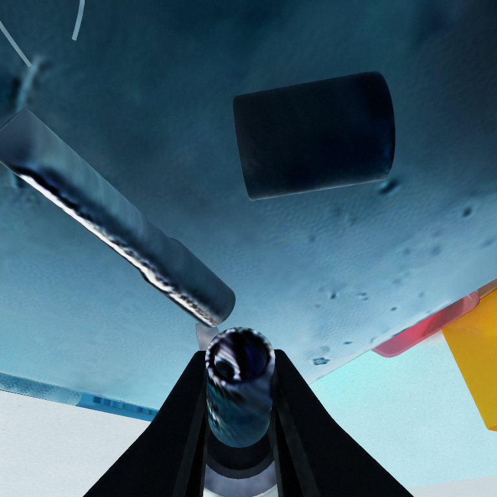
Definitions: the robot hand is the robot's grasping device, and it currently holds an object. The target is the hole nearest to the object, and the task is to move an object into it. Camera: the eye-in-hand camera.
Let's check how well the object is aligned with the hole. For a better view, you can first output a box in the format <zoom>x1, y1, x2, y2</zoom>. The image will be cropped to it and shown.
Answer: <zoom>160, 297, 360, 497</zoom>
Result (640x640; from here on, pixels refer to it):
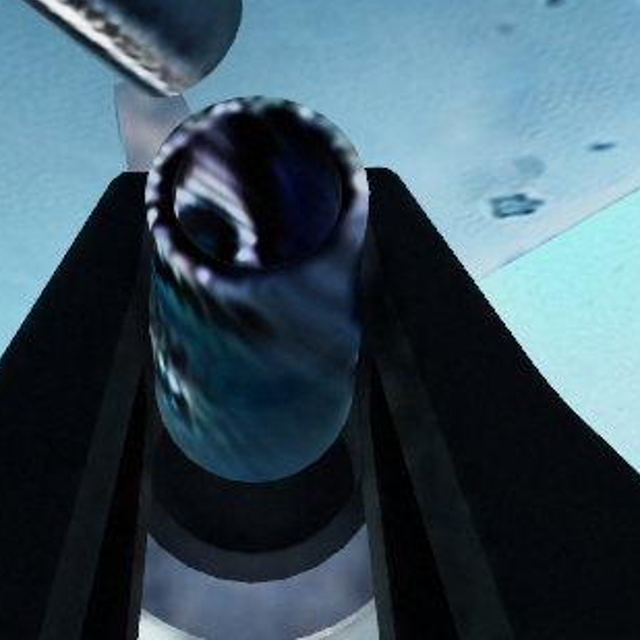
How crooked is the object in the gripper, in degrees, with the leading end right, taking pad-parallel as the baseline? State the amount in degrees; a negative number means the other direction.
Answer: 0
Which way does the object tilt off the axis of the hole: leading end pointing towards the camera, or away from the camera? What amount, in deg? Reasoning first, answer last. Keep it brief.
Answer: If it were straight, the object would be seen about 22° from end-on
It's seen about 23° from end-on
Its back end leans 23 - 22 = 1° away from the camera, so its leading end points towards the camera
Answer: 1° towards
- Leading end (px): [254, 379]
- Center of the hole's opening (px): [253, 426]
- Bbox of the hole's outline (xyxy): [139, 315, 367, 553]
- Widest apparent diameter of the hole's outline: 238 px
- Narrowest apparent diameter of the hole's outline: 227 px
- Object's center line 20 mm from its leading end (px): [256, 270]
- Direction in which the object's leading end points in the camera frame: [-0.02, 0.73, 0.68]
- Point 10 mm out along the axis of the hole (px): [255, 387]
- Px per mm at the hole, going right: 9.7
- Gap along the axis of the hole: 17.7 mm
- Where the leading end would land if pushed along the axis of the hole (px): [251, 449]
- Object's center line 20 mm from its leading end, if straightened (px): [259, 277]
